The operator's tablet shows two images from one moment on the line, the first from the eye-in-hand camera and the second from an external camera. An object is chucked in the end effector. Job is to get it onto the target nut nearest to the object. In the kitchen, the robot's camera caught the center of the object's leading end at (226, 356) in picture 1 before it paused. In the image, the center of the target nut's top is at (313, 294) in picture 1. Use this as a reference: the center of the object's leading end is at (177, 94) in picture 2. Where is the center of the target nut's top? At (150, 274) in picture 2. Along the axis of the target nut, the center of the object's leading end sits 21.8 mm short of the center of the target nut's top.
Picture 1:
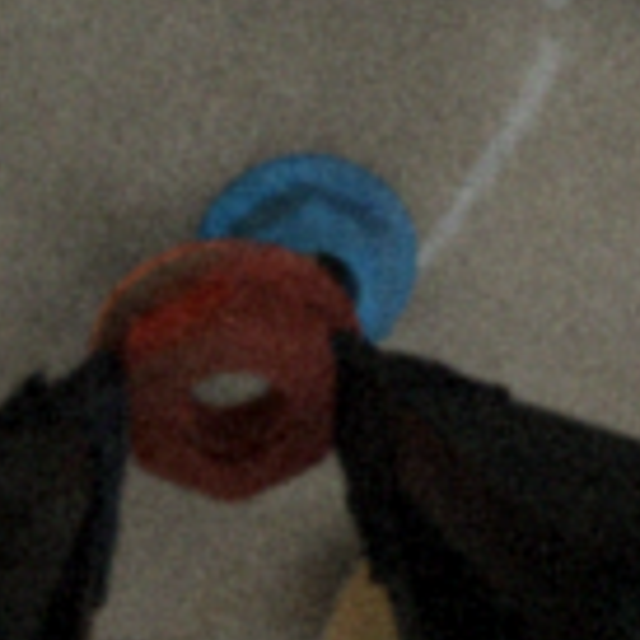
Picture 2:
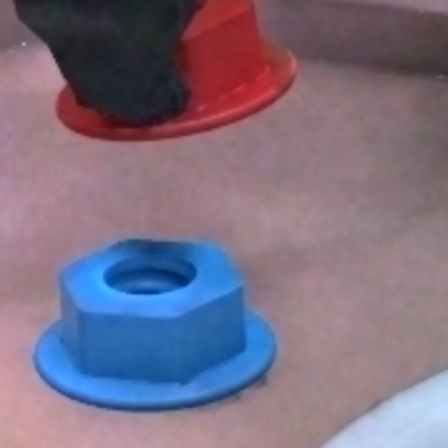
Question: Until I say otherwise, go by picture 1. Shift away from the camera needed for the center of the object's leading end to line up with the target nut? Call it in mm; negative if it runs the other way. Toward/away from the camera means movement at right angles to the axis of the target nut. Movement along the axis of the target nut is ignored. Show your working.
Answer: Picture 1: leading end at (226, 356), target nut at (313, 294)
Picture 2: leading end at (177, 94), target nut at (150, 274)
Let g be the gap along the axis, d the offset away from picture 1's camera, and s the offset to the right in picture 1
s ≈ -12.8 mm
In picture 1 it looks 4.7 mm out along the axis: 0.41 g + 0.91 d + 0.08 s = 4.7
In picture 2 it looks 24.9 mm out along the axis: 0.91 g + 0.06 d - 0.42 s = 24.9
Solving: g = 21.7 mm, d = -3.5 mm
Final answer: 3.5
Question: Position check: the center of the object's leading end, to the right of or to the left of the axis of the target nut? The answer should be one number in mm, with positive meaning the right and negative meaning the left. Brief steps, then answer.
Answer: Leading end at (226, 356), target nut at (313, 294)
Gap along the axis ≈ 21.8 mm
Pushed straight on, it lands at (220, 287)
Its miss has a component of 90.6 px to the left
Scale that way ≈ 7.07 px/mm
Offset = 90.6 / 7.07 = 12.8 mm
Final answer: -12.8
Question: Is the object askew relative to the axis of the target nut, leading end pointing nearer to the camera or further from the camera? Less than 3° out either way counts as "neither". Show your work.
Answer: If it were straight, the object would be seen about 27° from end-on
It's seen about 34° from end-on
Its rear end leans 34 - 27 = 7° further from the camera, so its leading end points nearer to the camera
Final answer: nearer
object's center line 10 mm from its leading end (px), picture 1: (231, 403)
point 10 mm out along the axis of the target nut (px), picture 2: (145, 208)
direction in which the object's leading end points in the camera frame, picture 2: [0.20, 0.91, 0.36]
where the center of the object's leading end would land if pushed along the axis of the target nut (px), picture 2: (185, 235)
